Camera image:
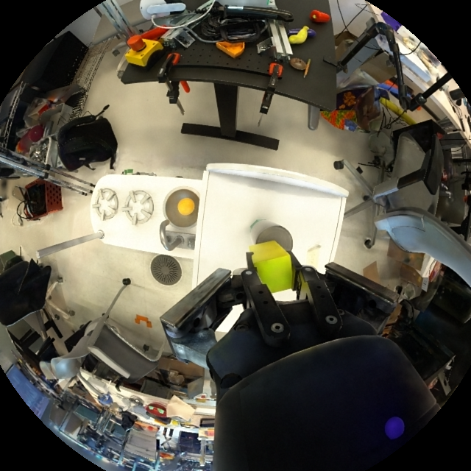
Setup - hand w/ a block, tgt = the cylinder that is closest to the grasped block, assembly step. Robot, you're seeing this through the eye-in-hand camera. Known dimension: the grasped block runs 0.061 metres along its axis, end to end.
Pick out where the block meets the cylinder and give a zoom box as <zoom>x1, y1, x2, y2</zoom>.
<zoom>210, 190, 310, 290</zoom>
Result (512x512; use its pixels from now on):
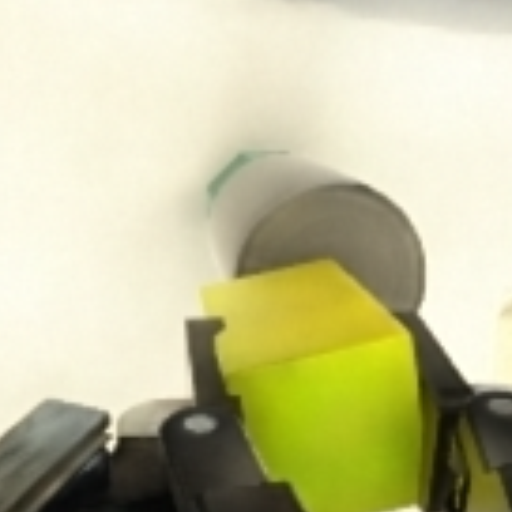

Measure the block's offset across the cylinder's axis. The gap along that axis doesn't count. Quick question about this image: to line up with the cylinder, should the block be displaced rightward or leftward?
It should be displaced rightward.

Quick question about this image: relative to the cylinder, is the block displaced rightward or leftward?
It's displaced leftward.

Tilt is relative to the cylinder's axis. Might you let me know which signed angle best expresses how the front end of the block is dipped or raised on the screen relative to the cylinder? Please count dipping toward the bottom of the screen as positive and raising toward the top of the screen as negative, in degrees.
+2°

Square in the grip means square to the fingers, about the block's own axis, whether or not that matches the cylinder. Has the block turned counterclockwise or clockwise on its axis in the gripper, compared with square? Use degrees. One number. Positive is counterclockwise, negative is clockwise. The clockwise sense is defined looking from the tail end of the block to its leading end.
11

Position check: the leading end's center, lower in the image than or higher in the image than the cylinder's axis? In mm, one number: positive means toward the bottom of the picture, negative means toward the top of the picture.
11

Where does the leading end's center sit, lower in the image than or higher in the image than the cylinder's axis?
Lower

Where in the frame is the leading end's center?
(277, 337)

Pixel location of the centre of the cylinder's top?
(334, 284)

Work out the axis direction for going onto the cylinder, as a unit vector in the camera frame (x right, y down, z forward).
[-0.02, -0.20, 0.98]

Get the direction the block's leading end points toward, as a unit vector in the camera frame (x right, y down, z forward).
[0.00, -0.16, 0.99]

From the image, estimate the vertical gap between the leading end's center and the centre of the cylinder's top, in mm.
4

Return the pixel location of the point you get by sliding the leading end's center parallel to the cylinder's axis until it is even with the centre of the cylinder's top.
(274, 332)
